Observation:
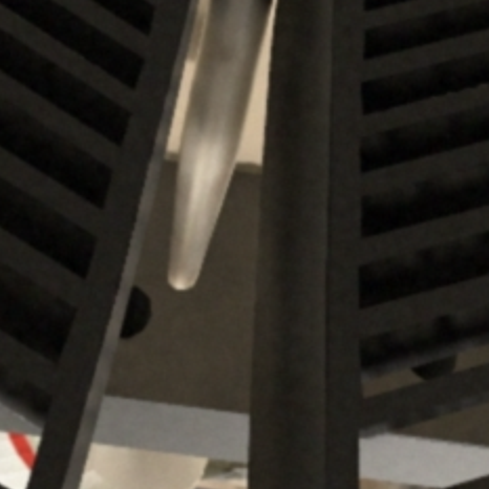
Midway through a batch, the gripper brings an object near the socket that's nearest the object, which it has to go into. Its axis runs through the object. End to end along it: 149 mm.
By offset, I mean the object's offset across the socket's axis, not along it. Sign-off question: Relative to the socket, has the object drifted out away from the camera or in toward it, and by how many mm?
In toward the camera, 4.4 mm
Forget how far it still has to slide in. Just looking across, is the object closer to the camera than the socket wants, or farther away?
closer
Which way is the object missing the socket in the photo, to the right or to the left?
It's missing it to the right.
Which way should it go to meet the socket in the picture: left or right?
Left
